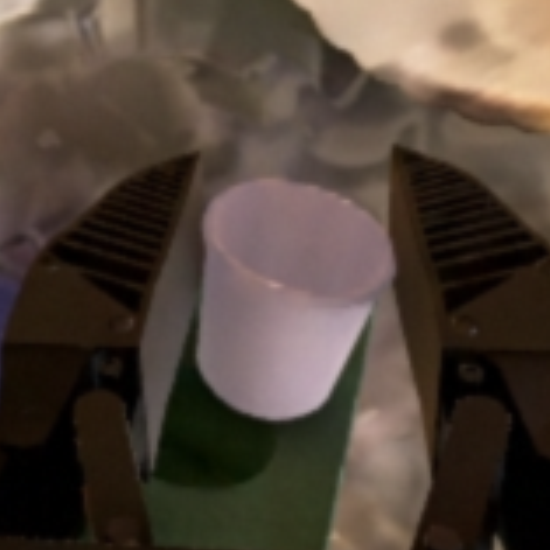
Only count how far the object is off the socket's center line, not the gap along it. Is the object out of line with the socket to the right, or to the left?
right

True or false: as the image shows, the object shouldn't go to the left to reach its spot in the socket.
False

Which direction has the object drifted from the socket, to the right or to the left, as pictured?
It has drifted to the right.

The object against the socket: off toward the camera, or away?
away

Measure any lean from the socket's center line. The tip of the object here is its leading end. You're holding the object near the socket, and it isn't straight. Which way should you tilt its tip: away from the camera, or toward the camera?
toward
